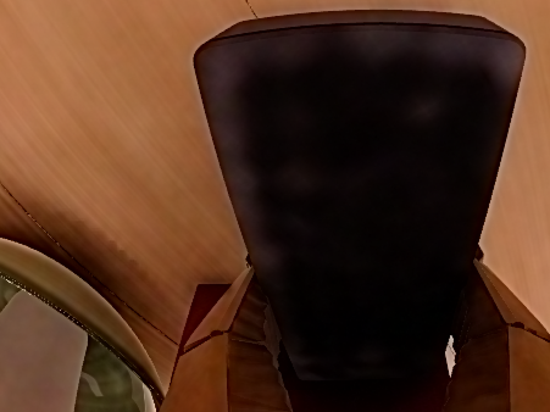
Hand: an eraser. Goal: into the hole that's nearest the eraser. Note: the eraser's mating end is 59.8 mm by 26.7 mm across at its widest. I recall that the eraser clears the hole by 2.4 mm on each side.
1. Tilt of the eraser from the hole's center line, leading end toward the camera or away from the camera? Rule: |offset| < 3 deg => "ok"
ok
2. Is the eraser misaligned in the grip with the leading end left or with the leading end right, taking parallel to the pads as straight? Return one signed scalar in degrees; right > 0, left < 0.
1
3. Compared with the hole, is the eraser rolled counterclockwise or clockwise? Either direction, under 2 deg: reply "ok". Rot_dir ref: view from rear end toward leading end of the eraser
ok
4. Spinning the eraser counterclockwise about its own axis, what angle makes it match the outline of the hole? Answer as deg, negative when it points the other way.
1
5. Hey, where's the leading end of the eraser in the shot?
[367, 353]
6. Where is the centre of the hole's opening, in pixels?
[288, 358]
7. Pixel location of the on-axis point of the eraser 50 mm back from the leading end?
[364, 273]
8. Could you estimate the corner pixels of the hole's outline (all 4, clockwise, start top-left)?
[225, 330], [359, 329], [363, 389], [213, 388]
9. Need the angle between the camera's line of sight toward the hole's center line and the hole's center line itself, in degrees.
34 deg
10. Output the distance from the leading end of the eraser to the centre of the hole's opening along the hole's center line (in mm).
4.3 mm
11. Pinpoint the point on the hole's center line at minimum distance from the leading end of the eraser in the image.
[287, 353]
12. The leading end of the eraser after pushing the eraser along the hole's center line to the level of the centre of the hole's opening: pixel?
[367, 358]
